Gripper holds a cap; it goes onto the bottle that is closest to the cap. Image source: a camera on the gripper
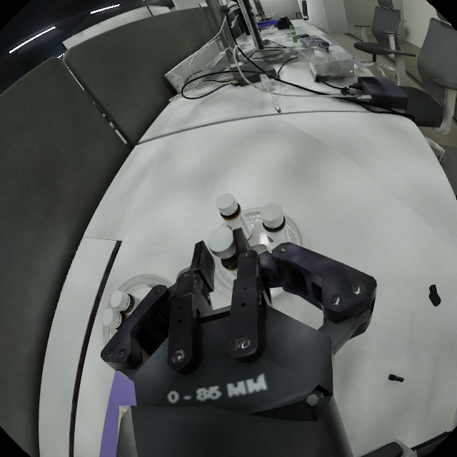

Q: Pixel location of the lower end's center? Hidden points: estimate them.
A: (225, 246)

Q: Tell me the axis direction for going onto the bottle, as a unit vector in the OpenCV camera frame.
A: [0.32, 0.50, 0.80]

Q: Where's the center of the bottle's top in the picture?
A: (229, 254)

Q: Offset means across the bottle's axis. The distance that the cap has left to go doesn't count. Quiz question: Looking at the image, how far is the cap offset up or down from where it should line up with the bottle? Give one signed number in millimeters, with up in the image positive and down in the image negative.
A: -7.2 mm

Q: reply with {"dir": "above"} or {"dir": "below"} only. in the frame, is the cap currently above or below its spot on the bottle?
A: {"dir": "below"}

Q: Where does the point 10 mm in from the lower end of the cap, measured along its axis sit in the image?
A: (221, 241)

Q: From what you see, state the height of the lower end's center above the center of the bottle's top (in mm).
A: 28.8

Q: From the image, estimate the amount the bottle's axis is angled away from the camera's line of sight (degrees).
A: 31

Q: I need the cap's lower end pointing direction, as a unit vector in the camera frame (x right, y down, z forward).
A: [0.29, 0.51, 0.81]
